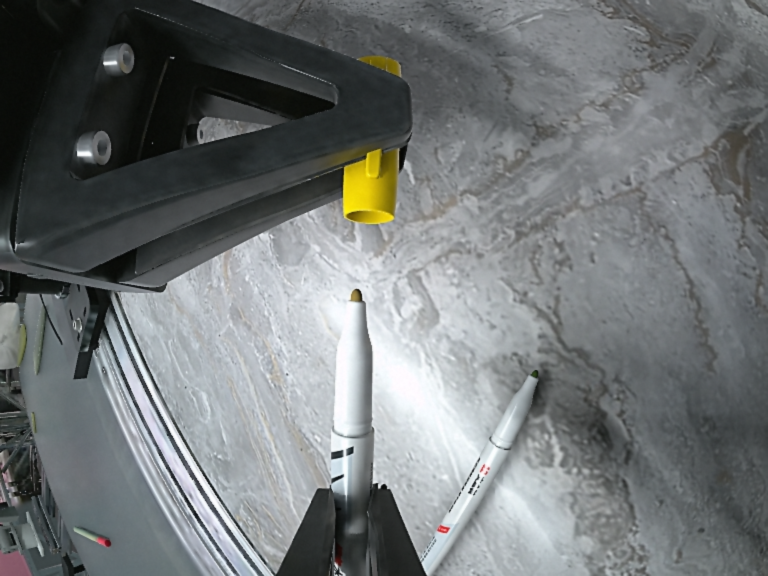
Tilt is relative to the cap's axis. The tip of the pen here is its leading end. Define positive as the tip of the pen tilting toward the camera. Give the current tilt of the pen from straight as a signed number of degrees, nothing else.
9

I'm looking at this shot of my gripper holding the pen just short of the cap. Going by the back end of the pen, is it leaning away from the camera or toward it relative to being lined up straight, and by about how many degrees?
Away from the camera, 9°

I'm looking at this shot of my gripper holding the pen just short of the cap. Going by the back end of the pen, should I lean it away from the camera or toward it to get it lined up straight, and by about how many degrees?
Toward the camera, 9°

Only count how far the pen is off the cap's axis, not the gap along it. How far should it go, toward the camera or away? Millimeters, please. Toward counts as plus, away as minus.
+3 mm

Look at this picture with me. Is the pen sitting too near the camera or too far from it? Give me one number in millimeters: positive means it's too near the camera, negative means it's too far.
-3 mm

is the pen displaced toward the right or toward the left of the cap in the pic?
toward the left
